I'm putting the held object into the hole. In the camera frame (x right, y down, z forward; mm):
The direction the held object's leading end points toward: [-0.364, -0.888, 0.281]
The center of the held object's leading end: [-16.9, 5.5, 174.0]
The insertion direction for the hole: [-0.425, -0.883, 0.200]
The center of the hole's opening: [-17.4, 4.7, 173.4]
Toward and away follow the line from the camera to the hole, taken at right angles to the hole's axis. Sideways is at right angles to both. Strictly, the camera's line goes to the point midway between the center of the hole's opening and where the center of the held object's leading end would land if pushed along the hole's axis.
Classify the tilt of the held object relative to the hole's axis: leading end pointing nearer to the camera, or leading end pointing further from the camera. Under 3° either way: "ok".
Further

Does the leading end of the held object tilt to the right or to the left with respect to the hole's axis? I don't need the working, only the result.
Right

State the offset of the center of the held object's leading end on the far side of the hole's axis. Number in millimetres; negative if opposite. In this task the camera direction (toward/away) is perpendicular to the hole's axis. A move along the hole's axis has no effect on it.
0.8
